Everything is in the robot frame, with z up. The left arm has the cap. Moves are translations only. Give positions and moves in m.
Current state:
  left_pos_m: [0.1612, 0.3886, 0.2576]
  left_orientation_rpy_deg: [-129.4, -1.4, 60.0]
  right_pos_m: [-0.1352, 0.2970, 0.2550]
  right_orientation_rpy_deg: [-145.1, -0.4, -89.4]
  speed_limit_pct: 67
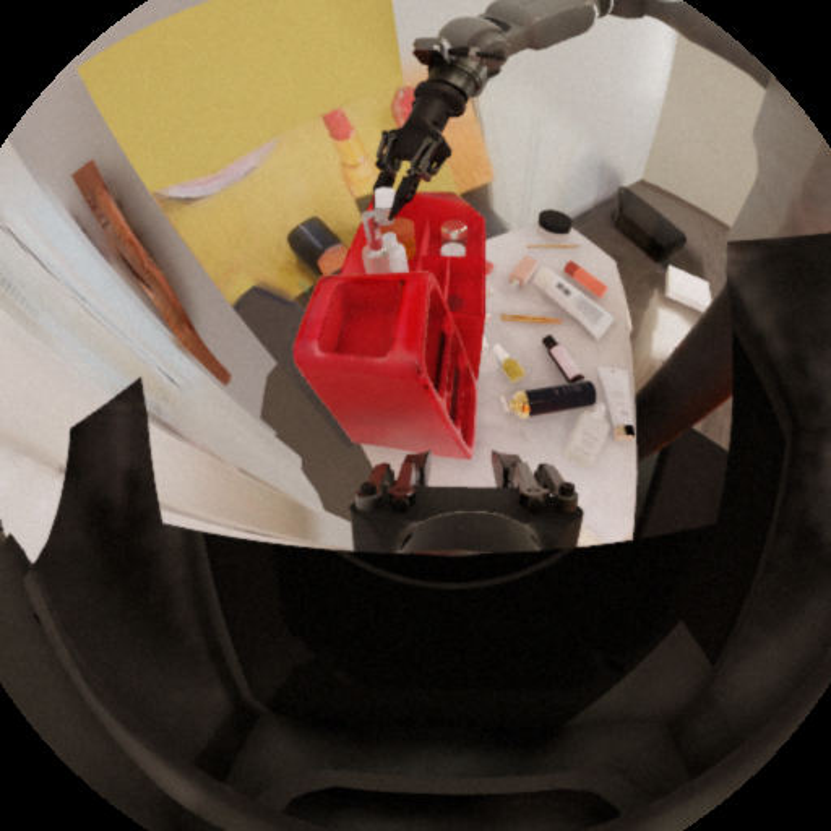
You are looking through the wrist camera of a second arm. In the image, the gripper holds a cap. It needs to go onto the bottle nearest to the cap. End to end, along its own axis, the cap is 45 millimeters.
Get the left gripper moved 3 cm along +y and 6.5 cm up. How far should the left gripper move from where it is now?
[0.0000, 0.0300, 0.0650]
